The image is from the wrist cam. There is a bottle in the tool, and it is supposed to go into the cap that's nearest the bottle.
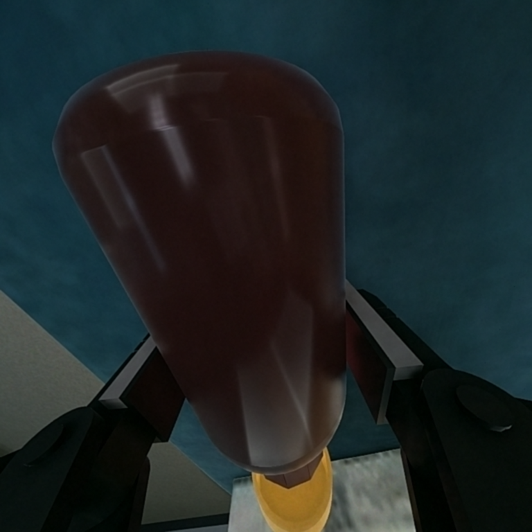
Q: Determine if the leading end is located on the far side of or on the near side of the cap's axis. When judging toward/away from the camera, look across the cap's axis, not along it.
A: far side

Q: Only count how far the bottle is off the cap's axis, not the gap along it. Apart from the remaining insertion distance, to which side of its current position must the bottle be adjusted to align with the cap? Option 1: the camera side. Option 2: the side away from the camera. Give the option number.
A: 1

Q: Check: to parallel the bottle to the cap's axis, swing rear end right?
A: yes

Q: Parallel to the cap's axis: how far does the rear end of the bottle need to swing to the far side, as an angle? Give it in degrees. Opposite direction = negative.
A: +1

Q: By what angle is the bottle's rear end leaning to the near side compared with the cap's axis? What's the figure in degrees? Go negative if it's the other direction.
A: +1
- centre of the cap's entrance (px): (290, 458)
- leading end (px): (285, 429)
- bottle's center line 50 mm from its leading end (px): (268, 359)
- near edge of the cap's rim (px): (299, 522)
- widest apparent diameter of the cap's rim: 106 px
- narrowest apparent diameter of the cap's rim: 71 px
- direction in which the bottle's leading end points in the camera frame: [0.18, 0.92, 0.36]
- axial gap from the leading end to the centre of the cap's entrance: 24 mm
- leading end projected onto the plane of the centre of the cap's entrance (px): (289, 454)
